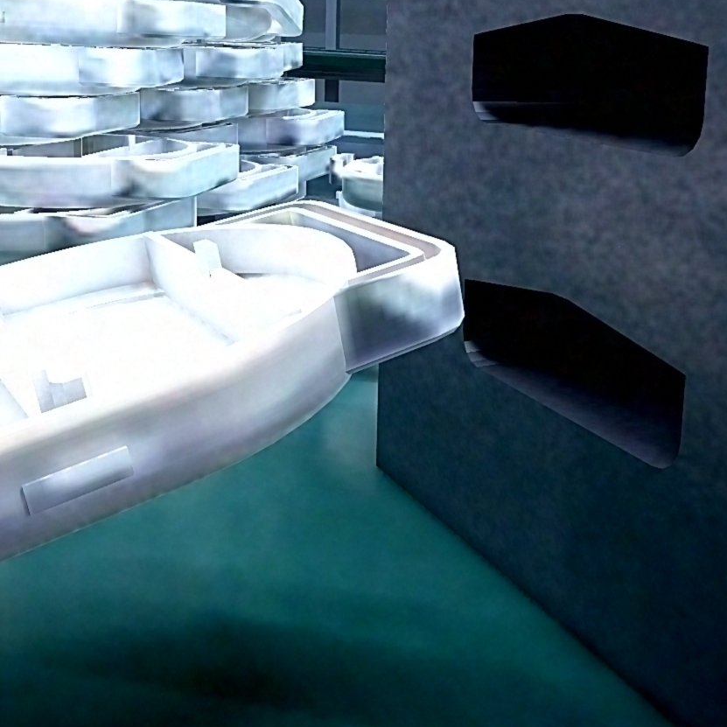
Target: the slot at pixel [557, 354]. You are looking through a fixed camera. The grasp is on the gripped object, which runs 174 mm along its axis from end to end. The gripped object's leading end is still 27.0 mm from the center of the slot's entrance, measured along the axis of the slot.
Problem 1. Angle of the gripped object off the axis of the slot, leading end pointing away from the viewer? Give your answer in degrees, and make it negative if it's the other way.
+0.4
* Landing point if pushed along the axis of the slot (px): (541, 241)
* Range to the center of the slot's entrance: 16.8 cm
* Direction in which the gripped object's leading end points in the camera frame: [0.78, -0.26, 0.57]
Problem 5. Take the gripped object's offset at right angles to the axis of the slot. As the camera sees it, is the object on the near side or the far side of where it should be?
the far side
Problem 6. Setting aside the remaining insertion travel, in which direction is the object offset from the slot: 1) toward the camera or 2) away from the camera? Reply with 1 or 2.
2
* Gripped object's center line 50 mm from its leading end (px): (14, 373)
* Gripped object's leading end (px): (384, 254)
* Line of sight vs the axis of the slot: 57.0 degrees
